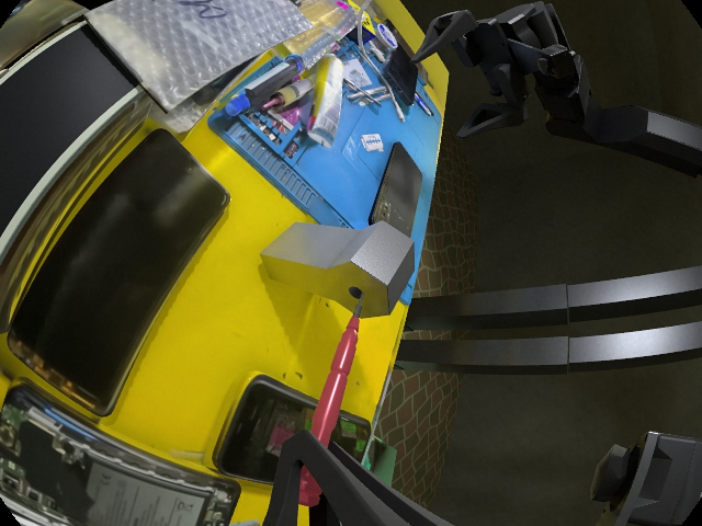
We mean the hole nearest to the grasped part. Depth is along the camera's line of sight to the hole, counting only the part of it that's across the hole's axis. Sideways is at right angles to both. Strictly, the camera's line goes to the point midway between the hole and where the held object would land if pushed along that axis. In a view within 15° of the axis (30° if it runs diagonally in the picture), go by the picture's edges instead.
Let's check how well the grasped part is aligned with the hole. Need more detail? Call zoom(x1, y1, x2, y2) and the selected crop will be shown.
zoom(280, 230, 390, 340)
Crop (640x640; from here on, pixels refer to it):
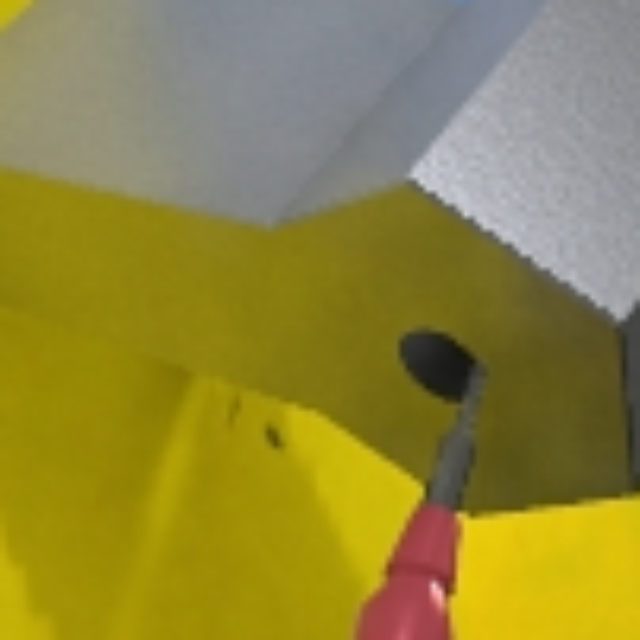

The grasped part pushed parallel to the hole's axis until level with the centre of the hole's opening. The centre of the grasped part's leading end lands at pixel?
(493, 343)

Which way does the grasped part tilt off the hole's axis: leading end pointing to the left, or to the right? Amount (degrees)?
left, 14.5°

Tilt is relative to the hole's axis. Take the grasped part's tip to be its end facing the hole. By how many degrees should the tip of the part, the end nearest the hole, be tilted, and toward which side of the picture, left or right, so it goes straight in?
14.5° to the right

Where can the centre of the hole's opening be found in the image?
(441, 366)

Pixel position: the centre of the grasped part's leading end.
(482, 359)

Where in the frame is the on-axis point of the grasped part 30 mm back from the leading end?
(410, 608)

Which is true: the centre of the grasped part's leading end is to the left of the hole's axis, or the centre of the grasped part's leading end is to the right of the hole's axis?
right

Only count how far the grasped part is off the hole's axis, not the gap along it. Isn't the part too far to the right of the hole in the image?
Yes

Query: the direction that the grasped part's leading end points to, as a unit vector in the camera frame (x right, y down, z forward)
[0.25, -0.70, 0.67]

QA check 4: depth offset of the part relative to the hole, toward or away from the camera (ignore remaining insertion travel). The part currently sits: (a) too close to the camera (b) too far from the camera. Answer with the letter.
a

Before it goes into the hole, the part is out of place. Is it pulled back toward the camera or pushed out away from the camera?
Pulled back
